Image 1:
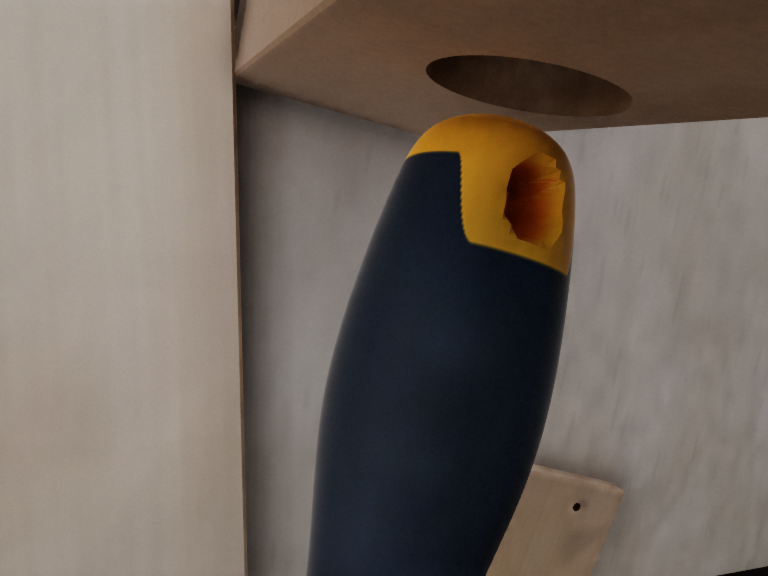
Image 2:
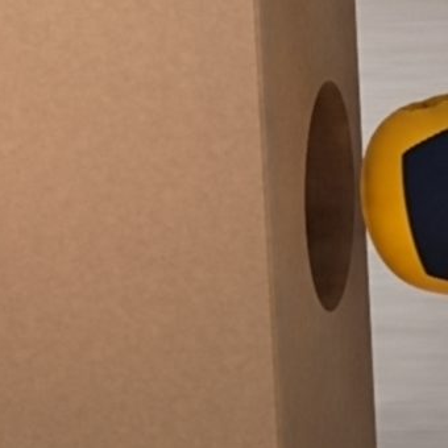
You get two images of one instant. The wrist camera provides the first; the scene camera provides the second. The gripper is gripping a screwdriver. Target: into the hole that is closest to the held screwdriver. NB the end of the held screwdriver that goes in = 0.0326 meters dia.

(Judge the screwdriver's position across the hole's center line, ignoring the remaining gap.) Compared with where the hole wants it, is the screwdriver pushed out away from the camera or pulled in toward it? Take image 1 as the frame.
Pulled in
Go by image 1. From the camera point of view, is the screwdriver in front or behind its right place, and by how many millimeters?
In front, 0.8 mm
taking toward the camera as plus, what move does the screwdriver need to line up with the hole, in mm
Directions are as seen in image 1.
-0.8 mm
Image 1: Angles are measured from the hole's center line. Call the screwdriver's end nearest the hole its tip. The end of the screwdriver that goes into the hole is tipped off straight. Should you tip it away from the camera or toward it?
toward
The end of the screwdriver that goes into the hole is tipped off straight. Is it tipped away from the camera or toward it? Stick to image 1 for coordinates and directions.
away
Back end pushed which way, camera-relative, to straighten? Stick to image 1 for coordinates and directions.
Away from the camera.
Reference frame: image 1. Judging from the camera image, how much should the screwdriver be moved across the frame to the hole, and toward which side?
2.5 mm toward the right
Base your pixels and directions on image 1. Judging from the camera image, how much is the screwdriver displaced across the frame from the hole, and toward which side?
2.5 mm toward the left
